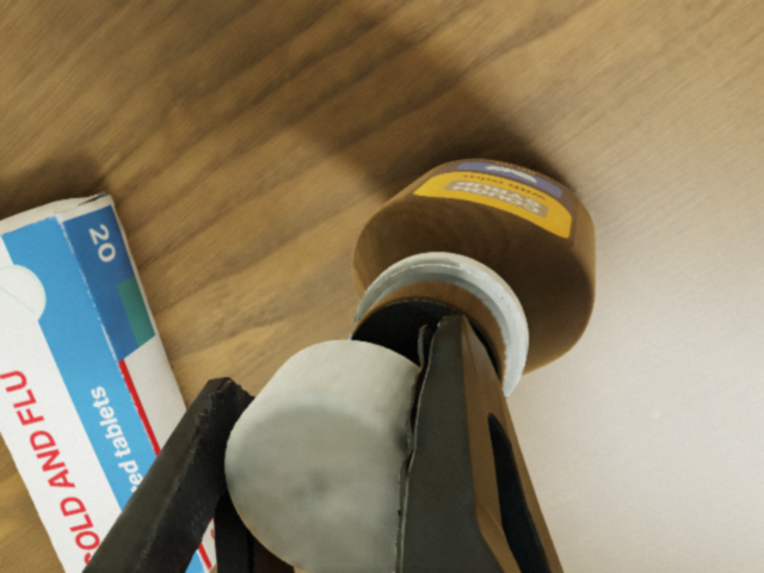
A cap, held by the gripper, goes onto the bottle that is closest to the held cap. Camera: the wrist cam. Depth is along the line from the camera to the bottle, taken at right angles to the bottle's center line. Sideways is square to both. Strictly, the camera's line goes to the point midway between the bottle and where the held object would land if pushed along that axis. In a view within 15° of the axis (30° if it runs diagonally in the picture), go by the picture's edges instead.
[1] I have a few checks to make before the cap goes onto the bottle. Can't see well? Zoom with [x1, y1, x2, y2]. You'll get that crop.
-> [220, 193, 600, 573]
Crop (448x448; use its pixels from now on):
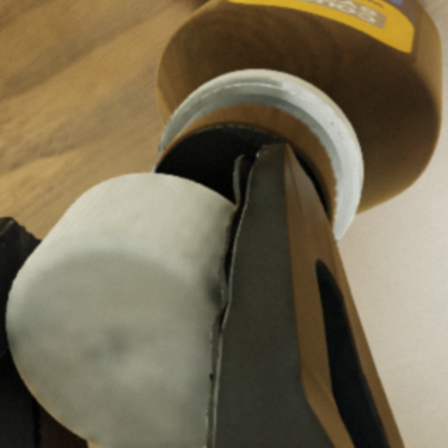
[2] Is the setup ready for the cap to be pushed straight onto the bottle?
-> No. Tilt the cap's tail end 5° closer to the camera, pivoting on its leading end. Shift the cap 3.6 mm right and 8.7 mm closer to the camera. Then guide it straight on.
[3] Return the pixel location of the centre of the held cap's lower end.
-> x=165, y=282
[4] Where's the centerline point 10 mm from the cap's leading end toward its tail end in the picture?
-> x=138, y=327
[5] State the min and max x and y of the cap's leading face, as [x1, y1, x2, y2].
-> [54, 172, 284, 384]
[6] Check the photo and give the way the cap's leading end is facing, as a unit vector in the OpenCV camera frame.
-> [0.28, -0.36, 0.89]
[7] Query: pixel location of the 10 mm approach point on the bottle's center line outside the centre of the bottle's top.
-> x=219, y=246
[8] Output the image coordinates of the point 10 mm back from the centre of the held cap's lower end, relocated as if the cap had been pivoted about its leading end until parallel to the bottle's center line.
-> x=141, y=321
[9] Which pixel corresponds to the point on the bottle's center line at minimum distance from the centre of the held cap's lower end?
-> x=221, y=243
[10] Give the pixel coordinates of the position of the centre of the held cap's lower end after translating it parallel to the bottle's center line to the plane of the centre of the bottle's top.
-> x=183, y=252
